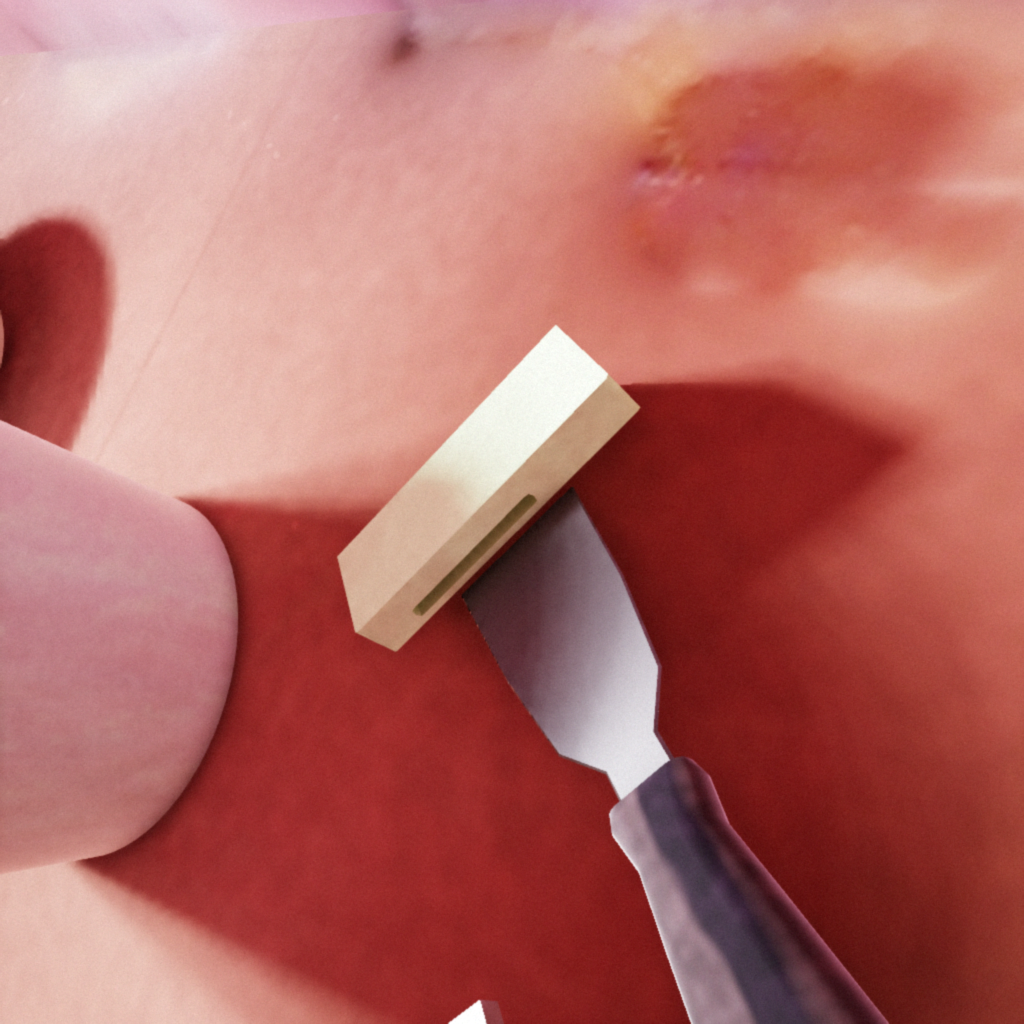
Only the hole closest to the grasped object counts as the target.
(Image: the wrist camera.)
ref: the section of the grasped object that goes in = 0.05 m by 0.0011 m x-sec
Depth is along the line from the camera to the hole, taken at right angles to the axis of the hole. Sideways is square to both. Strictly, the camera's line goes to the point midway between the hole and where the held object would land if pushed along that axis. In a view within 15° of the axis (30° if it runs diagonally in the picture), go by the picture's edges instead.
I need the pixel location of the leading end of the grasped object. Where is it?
(516, 542)

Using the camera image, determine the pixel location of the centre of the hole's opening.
(473, 556)

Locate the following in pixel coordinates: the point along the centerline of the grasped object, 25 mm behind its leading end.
(544, 594)

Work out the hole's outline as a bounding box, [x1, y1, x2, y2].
[410, 492, 538, 617]

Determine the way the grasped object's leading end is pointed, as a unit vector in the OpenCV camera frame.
[-0.32, -0.55, 0.77]

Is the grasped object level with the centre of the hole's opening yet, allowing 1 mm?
yes

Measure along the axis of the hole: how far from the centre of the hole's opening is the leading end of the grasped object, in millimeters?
0.4 mm

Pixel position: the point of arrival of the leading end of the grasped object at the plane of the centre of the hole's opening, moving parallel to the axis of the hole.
(515, 542)

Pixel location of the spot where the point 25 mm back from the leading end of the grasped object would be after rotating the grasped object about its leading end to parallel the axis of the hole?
(544, 593)

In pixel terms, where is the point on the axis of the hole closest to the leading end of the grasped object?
(473, 557)

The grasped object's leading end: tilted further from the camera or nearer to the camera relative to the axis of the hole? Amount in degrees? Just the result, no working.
nearer, 0.5 degrees

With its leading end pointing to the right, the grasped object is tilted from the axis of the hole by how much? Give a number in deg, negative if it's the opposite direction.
0.5

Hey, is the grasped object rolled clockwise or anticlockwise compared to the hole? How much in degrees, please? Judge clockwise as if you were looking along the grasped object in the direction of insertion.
anticlockwise, 0.2 degrees
